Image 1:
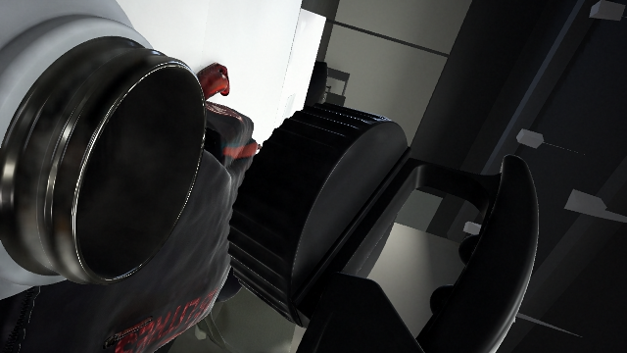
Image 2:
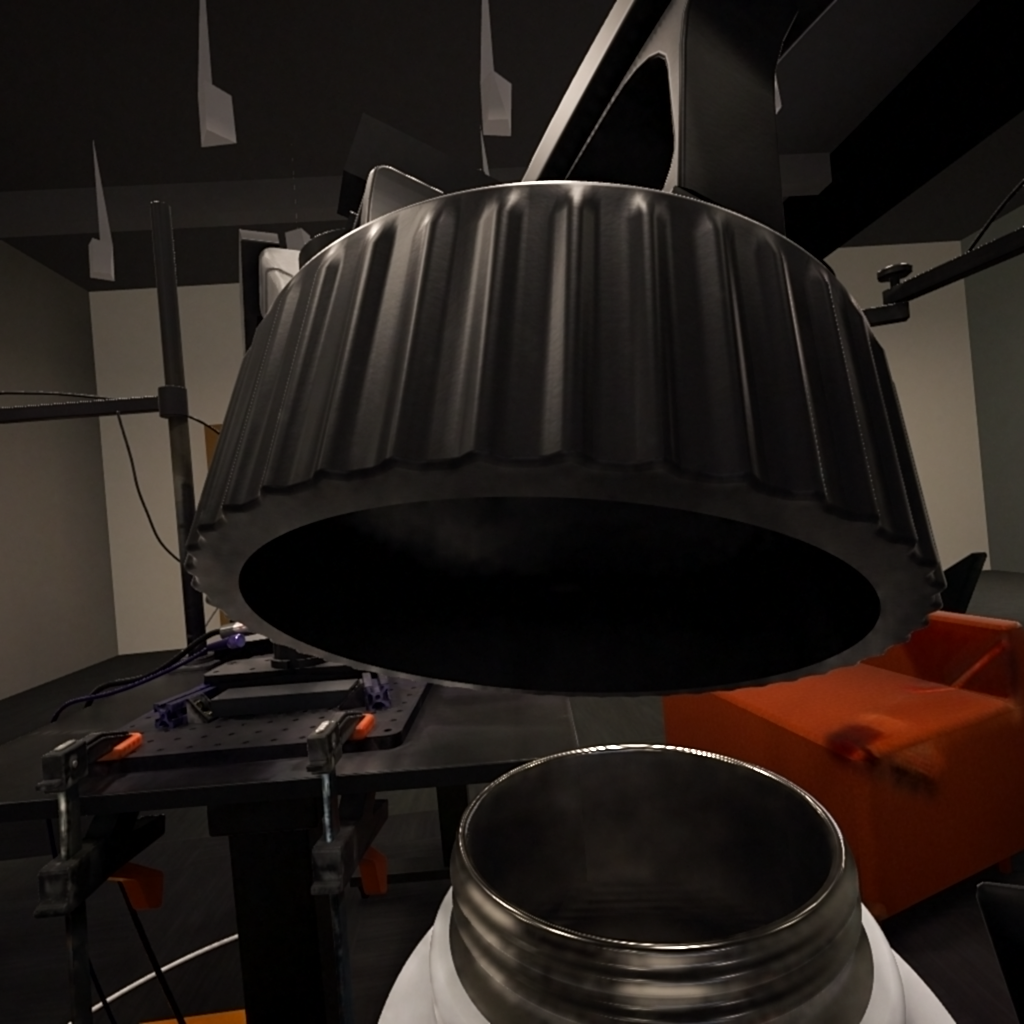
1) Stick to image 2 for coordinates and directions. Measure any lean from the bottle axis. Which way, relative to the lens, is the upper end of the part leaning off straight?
Away from the lens

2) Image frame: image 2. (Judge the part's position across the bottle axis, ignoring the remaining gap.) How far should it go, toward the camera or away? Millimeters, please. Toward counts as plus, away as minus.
-33 mm

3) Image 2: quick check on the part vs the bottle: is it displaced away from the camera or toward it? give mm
toward the camera, 33 mm

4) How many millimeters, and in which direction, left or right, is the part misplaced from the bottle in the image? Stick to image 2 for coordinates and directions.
10 mm, left

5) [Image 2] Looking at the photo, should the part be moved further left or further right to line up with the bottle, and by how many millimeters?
Further right, 10 mm

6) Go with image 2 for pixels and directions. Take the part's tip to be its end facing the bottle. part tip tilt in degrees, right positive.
-4

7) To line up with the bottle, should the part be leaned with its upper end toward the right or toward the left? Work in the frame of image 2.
Its upper end should be leaned toward the left.
